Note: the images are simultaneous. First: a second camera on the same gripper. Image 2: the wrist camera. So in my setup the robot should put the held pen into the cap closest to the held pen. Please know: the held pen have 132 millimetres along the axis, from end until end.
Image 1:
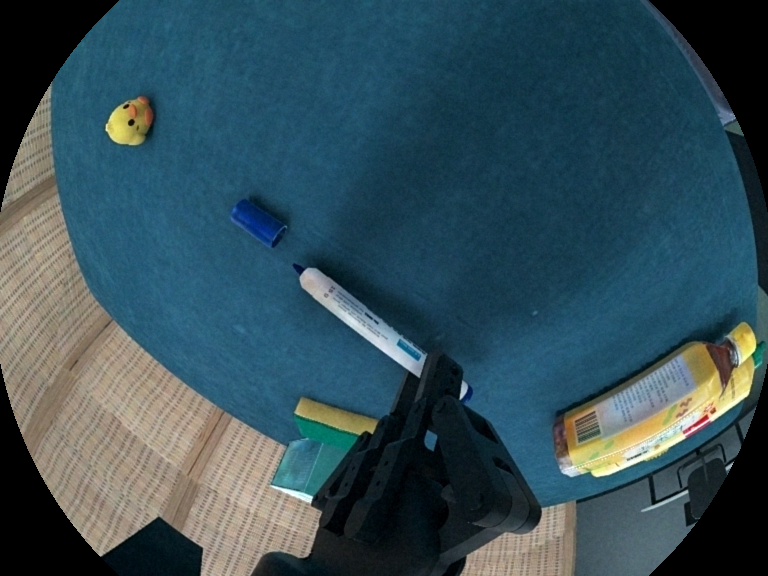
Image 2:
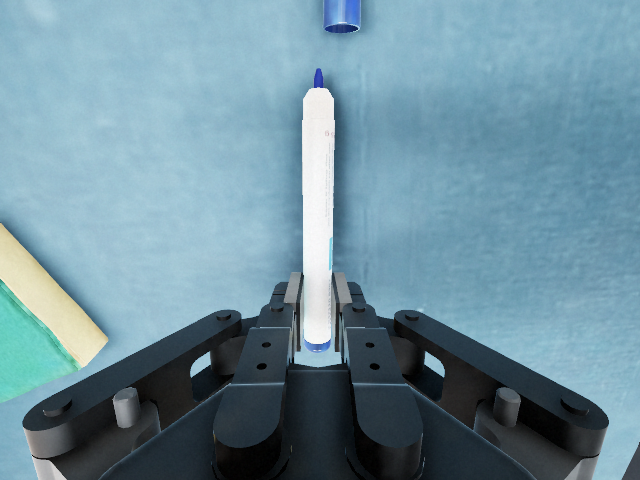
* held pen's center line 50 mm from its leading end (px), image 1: (362, 320)
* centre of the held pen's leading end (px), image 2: (318, 68)
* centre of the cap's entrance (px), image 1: (278, 237)

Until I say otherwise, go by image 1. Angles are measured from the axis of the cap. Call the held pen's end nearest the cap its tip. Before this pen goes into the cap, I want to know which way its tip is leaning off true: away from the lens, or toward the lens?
Away from the lens

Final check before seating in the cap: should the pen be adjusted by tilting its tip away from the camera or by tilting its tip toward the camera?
It should be adjusted by tilting its tip 5° toward the camera.

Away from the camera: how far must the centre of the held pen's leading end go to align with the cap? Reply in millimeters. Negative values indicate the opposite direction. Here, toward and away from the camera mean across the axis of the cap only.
-5.0

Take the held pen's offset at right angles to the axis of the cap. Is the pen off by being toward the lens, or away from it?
Away from the lens, 5.0 mm.
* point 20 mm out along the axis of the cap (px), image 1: (308, 257)
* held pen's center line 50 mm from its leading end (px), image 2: (318, 189)
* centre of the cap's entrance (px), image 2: (341, 28)
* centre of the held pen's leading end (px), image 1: (293, 264)
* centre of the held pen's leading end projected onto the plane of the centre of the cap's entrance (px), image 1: (272, 250)
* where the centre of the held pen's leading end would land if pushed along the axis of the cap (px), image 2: (318, 27)

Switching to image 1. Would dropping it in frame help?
No

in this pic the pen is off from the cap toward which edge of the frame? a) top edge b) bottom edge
b
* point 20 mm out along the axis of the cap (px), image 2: (340, 83)

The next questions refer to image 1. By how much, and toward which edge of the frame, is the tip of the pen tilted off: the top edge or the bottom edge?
5° toward the top edge
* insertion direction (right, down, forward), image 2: [0.00, -0.93, -0.37]

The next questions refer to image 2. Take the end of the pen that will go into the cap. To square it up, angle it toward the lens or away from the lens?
Toward the lens

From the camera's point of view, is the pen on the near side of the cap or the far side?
The near side.

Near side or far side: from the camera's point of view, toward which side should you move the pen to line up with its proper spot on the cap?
Far side
